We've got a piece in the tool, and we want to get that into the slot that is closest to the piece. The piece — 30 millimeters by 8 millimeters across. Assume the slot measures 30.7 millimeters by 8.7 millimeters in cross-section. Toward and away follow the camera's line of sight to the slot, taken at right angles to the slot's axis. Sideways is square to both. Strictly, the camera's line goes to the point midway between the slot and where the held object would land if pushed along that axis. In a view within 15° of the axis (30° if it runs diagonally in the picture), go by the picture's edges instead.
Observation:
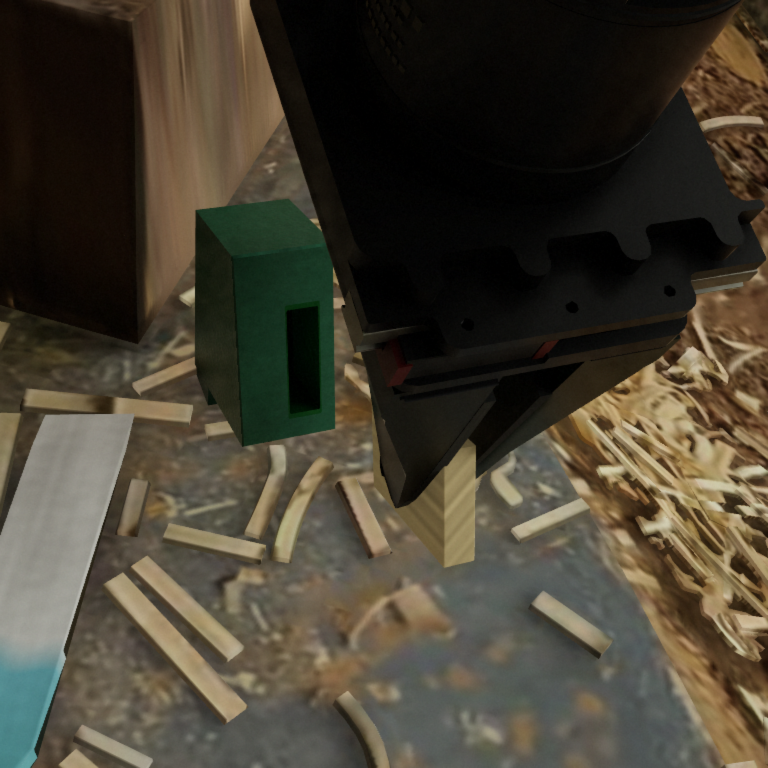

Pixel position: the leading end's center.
(386, 431)
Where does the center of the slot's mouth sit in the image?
(303, 361)
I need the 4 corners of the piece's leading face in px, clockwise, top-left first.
(370, 381), (399, 376), (401, 480), (373, 486)
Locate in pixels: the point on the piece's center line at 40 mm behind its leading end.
(452, 500)
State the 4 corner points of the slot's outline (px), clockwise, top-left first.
(286, 310), (318, 305), (320, 408), (289, 414)
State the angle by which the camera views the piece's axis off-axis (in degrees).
33°
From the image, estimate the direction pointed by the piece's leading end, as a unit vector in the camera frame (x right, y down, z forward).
[-0.38, -0.36, 0.86]
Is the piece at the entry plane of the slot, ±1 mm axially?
No
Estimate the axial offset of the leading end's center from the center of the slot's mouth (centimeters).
2.29 cm
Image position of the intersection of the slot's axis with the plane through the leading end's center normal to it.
(333, 399)
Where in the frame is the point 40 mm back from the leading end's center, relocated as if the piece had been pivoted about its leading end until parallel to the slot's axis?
(451, 513)
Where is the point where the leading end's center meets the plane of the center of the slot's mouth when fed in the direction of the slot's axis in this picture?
(354, 393)
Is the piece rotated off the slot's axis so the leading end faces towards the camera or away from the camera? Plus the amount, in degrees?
Away, 4°
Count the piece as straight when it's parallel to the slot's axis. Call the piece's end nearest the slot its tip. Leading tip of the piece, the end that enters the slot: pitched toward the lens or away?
Away
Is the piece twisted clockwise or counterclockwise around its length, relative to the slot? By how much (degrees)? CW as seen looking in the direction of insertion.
0°
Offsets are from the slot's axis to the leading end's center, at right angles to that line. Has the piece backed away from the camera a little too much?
Yes
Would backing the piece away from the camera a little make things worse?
Yes
